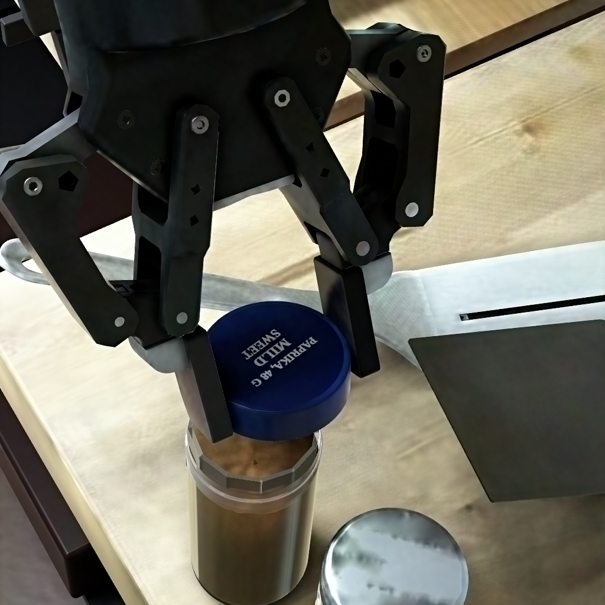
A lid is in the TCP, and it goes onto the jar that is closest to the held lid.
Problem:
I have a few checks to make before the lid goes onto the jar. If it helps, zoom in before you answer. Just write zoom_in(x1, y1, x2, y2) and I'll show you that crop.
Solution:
zoom_in(110, 260, 420, 570)
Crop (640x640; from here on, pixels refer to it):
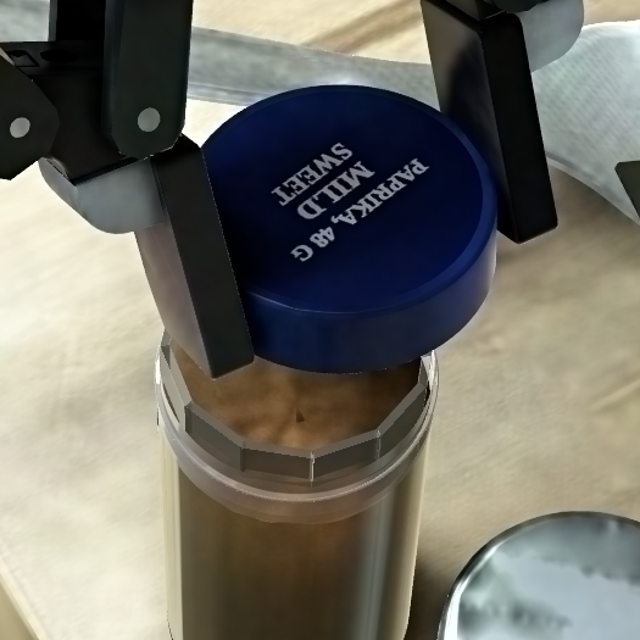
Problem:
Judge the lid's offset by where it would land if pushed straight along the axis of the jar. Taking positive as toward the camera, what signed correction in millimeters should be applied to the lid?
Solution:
+11.4 mm
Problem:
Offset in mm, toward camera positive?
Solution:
-11.4 mm
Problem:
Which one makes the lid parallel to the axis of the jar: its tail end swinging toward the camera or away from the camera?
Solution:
toward
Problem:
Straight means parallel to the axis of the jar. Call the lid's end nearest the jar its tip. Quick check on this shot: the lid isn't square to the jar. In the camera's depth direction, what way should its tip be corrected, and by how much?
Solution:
Away from the camera, 9°
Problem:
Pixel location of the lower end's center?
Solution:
(340, 251)
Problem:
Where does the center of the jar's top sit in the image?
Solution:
(299, 335)
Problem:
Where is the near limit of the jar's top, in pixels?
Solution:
(290, 457)
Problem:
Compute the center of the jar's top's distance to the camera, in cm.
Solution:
44.5 cm
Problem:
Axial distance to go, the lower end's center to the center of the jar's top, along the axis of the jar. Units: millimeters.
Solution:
6.9 mm
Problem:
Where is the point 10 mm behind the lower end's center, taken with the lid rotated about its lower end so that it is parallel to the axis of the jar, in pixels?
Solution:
(342, 217)
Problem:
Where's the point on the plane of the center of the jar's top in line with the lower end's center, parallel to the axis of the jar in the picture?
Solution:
(338, 275)
